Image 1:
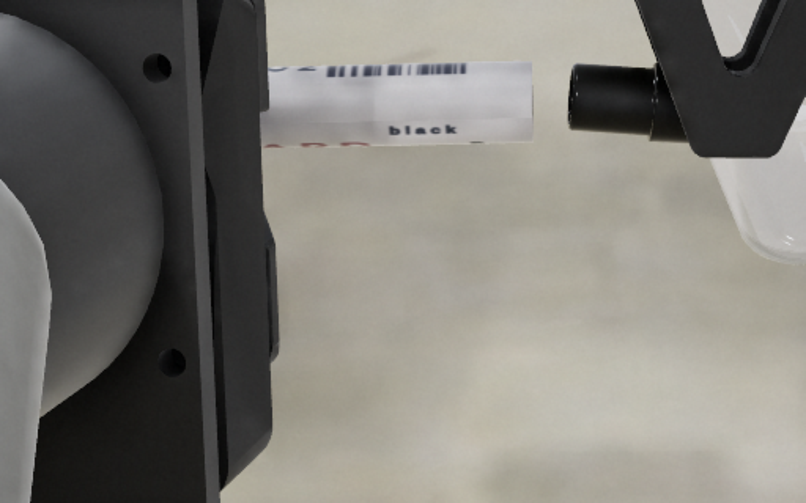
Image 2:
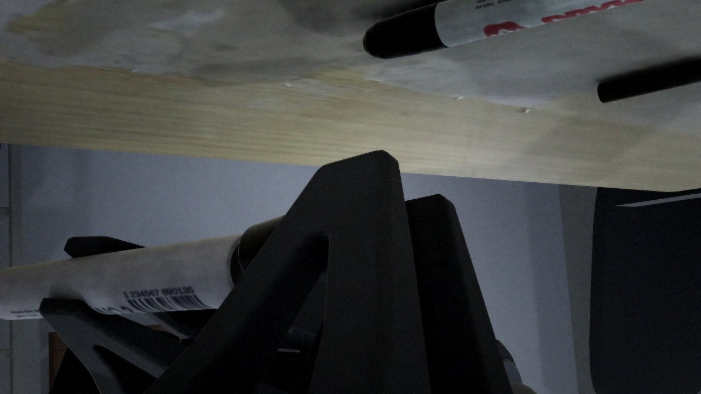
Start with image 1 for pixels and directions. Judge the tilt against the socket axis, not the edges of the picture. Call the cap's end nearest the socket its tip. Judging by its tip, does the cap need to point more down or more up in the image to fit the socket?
down

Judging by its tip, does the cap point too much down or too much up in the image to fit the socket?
up

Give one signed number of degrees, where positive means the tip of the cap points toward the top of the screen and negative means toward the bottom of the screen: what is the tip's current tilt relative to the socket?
5

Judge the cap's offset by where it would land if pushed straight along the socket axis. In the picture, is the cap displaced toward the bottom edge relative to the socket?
No

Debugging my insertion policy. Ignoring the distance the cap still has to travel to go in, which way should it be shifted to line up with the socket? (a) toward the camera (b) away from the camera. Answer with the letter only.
a

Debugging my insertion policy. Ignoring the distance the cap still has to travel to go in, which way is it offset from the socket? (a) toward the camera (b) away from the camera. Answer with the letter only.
b

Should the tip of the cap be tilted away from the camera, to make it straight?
Yes

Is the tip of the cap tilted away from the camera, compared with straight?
No
